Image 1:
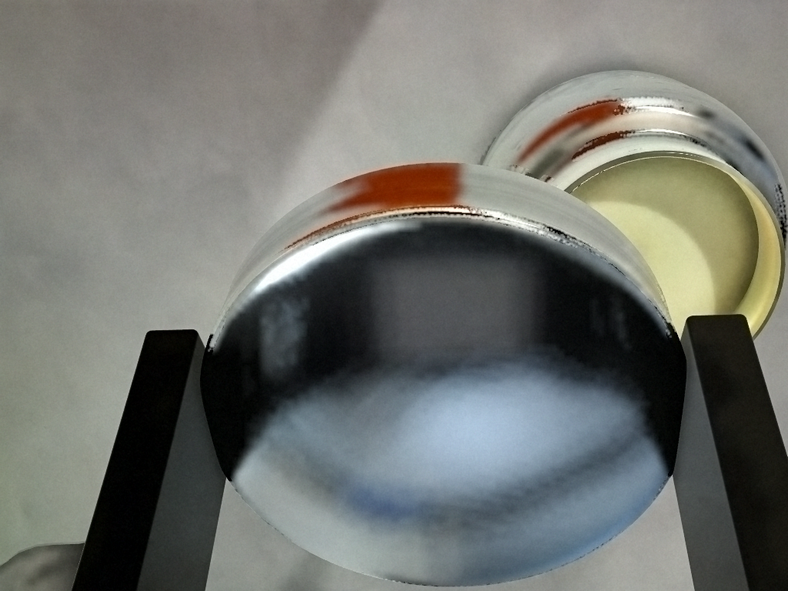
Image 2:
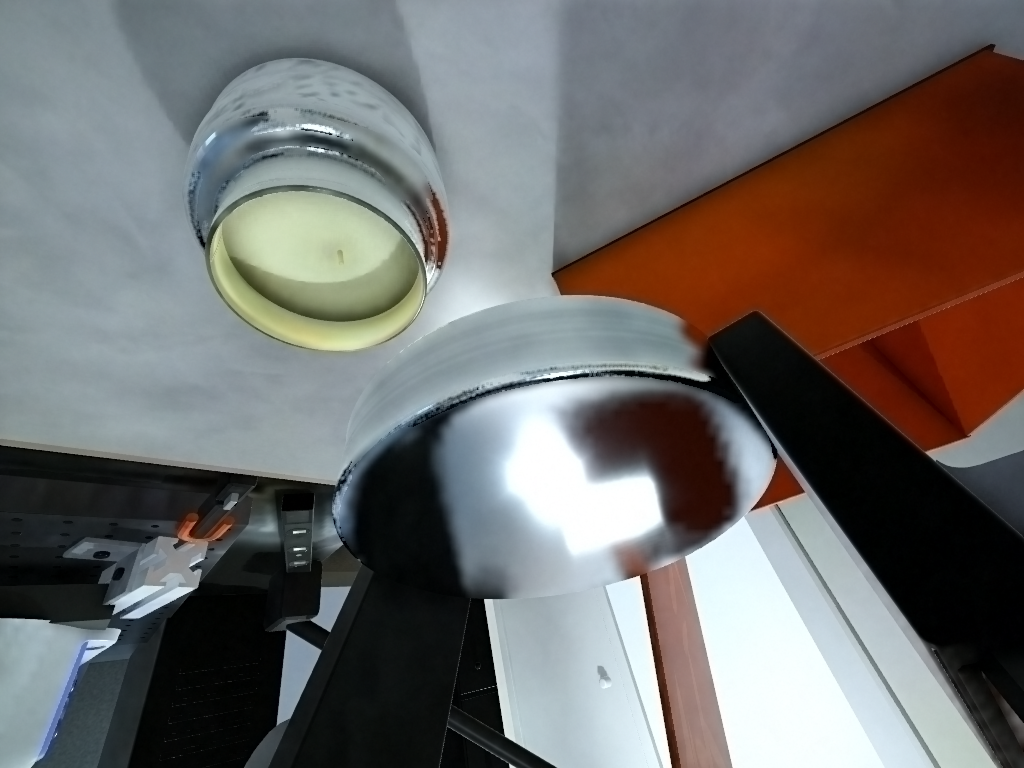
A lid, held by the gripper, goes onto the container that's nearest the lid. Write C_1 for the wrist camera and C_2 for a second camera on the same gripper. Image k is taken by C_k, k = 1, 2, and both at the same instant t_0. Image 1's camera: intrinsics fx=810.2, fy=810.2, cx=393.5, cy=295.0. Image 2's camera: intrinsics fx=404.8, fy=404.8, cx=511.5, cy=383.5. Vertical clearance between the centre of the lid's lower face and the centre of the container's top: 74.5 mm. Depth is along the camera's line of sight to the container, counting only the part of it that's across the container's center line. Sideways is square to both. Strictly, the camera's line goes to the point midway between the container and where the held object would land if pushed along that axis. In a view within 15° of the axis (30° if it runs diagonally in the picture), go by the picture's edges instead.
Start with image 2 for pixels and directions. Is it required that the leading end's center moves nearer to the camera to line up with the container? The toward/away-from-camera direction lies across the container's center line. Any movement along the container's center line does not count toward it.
No

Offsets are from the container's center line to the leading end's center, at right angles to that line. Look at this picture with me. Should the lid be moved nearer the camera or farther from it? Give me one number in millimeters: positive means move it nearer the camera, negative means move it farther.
-22.5 mm

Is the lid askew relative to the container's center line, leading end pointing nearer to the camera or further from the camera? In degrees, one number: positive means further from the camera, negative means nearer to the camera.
7

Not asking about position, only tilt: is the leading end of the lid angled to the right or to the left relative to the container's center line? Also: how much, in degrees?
Right, 7°

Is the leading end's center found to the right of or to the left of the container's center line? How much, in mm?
Right, 42.9 mm

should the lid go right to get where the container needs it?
no
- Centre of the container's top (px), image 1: (652, 278)
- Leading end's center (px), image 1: (442, 368)
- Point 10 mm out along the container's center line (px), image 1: (662, 294)
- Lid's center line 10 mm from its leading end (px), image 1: (440, 415)
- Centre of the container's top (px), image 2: (326, 285)
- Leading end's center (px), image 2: (544, 454)
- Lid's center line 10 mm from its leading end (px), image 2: (554, 507)
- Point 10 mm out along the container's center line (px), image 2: (324, 308)
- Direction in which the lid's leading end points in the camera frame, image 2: [-0.10, -0.70, 0.71]
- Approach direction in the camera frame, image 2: [-0.21, -0.78, 0.59]
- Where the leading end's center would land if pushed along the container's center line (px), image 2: (476, 218)
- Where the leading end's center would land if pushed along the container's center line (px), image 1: (448, 219)

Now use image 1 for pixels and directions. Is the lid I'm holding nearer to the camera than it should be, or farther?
It's nearer than it should be.

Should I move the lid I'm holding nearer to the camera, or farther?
I should move it farther.
